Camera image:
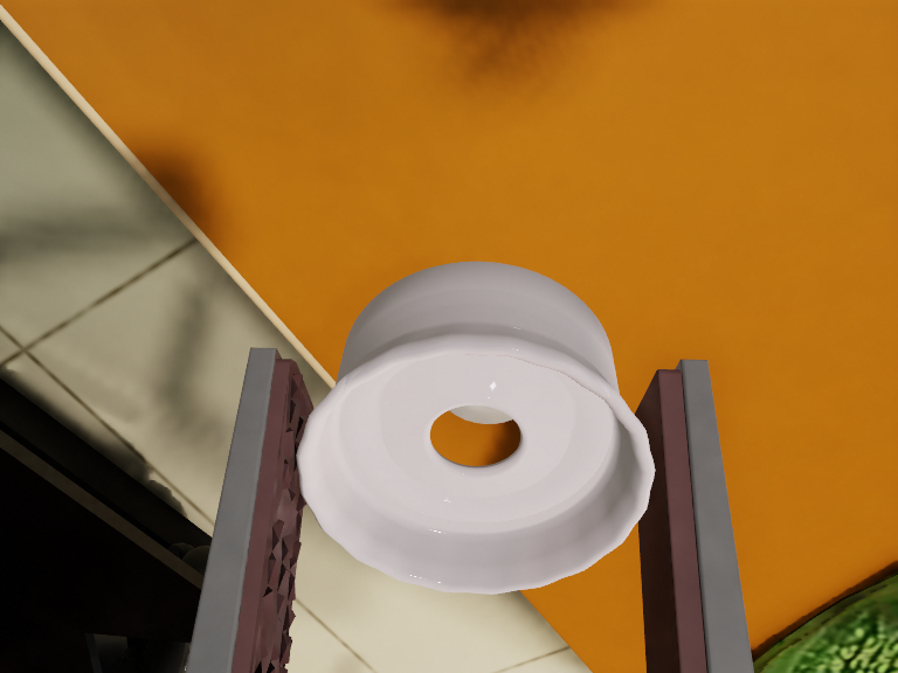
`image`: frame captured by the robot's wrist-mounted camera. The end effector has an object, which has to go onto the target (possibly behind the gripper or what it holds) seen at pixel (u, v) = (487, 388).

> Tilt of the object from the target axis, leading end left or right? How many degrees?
0°
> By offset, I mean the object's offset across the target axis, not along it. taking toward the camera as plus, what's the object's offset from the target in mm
+3.4 mm
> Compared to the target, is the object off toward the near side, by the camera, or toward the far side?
Toward the near side, 3.4 mm.
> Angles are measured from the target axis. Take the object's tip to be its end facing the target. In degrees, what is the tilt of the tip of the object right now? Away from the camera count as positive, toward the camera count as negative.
-3°
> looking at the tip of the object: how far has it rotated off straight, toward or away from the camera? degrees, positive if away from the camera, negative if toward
-3°
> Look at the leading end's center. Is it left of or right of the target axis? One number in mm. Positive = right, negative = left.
-1.7
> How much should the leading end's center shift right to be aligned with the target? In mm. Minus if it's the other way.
1.7
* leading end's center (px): (477, 375)
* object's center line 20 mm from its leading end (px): (474, 468)
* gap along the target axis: 1.3 mm
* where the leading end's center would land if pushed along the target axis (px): (477, 370)
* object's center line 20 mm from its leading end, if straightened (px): (473, 462)
